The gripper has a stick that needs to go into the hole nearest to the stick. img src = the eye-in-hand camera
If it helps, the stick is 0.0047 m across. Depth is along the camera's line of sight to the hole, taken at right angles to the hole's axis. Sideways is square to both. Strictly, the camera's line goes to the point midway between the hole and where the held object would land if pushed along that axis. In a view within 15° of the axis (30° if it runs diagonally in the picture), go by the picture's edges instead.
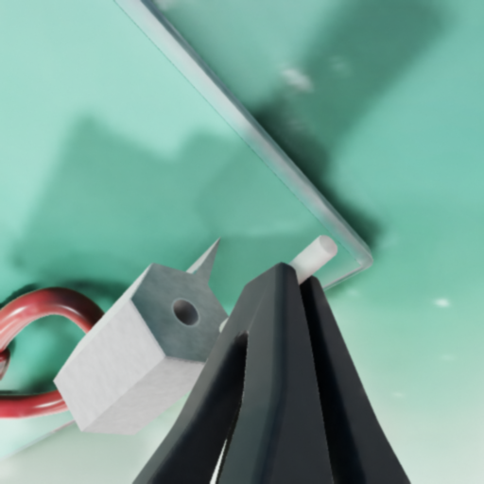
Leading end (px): [227, 331]
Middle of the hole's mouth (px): [185, 312]
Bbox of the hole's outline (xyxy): [173, 299, 198, 325]
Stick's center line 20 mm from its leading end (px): [275, 289]
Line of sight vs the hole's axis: 49°
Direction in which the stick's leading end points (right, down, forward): [-0.53, 0.55, 0.64]
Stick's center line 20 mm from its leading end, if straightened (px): [282, 285]
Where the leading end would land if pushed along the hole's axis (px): [203, 352]

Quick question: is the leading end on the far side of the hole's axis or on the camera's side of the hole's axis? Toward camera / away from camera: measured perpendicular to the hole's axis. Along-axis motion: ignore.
Camera's side

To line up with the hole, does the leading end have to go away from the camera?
Yes

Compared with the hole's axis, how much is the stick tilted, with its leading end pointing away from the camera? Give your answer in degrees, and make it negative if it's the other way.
9

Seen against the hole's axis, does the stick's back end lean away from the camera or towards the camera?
Towards

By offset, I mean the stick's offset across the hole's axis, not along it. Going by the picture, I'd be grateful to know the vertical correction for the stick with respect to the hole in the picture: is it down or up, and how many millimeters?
Up, 10.3 mm

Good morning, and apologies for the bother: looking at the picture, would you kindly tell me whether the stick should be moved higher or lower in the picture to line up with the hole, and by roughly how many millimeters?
Higher, by 10.3 mm
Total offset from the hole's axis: 11.4 mm
